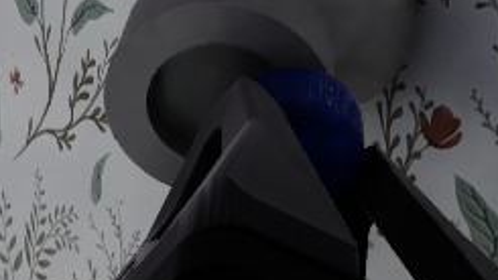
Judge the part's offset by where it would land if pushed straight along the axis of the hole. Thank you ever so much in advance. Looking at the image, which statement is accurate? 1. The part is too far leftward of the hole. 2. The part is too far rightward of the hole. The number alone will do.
2
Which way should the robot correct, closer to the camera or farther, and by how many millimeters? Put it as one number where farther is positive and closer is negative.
-1.5 mm
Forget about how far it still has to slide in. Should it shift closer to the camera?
Yes
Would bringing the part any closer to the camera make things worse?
No
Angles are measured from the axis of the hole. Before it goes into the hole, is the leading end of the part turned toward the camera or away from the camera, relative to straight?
toward
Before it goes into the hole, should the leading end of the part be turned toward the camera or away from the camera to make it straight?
away
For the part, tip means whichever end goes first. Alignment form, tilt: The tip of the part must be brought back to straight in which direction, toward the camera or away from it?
The tip must be brought back 4° away from the camera.
